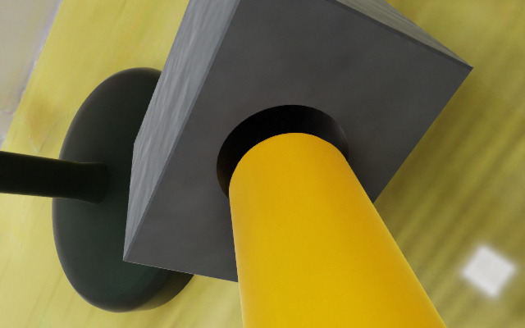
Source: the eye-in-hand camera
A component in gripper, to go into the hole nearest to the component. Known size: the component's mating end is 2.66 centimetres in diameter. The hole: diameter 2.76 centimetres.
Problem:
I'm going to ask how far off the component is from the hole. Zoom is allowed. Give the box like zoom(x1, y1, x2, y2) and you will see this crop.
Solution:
zoom(90, 28, 390, 328)
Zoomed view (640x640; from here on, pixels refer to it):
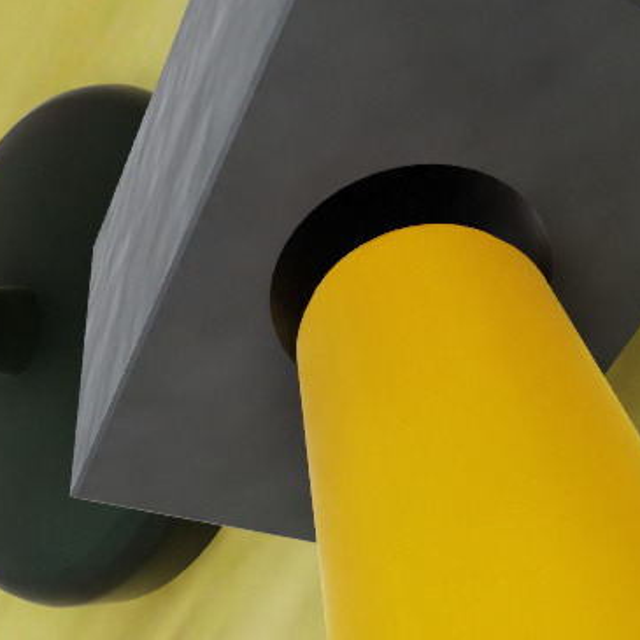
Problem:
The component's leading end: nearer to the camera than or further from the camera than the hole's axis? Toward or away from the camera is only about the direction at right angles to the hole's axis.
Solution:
further
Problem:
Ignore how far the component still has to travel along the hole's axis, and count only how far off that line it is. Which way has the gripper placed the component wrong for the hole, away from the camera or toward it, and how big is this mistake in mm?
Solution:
Away from the camera, 2 mm.
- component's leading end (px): [421, 322]
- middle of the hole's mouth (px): [413, 291]
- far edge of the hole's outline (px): [449, 390]
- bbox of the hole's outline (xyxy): [269, 164, 551, 400]
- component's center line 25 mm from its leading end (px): [486, 516]
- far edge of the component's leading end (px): [452, 407]
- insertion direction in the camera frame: [-0.17, -0.57, 0.80]
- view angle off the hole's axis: 38 degrees
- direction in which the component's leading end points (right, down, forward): [-0.15, -0.56, 0.81]
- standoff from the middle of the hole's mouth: 2 mm
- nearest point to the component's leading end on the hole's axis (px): [417, 302]
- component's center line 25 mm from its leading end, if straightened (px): [492, 519]
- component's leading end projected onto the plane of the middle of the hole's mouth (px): [417, 312]
